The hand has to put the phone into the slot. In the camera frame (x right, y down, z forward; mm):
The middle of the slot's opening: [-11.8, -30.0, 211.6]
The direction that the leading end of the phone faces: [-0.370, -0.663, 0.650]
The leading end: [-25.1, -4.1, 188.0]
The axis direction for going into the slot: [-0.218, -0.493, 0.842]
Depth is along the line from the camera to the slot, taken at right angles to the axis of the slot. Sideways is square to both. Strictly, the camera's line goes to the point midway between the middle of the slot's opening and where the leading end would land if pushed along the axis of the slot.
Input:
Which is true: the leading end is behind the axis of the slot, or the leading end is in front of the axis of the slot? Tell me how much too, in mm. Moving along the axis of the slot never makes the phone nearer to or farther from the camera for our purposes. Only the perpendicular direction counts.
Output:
Behind, 5.2 mm
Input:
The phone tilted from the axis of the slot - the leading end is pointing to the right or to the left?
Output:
Left
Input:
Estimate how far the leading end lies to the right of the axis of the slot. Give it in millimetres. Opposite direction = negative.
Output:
-22.2
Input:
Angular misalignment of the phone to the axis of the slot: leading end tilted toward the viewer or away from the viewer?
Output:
Toward
